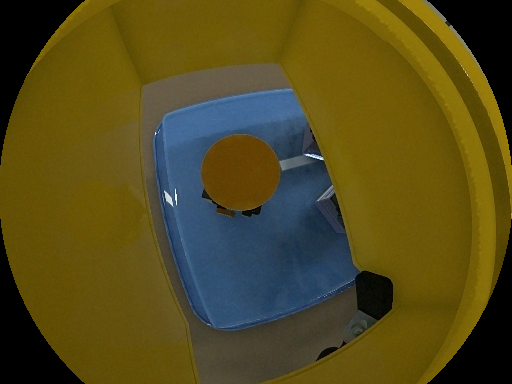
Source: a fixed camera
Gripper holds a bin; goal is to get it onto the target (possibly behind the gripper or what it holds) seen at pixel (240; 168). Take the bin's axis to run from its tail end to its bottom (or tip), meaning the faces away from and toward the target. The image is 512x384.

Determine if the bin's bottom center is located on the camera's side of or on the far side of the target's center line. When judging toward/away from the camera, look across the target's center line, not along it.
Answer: far side

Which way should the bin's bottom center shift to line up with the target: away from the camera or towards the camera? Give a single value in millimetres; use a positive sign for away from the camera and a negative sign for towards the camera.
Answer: -5.5

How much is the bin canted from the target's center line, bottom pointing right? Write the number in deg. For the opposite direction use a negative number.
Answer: -4.1

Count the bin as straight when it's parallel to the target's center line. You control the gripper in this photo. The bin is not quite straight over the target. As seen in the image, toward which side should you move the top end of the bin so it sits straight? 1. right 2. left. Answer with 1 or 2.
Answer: 2

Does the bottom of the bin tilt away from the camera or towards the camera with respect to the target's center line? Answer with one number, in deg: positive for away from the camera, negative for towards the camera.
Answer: -0.8

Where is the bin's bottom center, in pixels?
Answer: (235, 153)

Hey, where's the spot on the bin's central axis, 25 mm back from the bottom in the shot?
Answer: (240, 123)

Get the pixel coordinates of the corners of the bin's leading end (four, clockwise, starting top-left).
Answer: (128, 80), (286, 54), (367, 256), (168, 328)

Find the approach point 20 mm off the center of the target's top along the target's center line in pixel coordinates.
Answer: (241, 151)

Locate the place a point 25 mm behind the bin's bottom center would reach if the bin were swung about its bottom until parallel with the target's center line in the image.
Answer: (234, 124)

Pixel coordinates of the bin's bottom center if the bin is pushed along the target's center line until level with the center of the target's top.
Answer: (235, 157)

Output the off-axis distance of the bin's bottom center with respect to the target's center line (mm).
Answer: 6.1
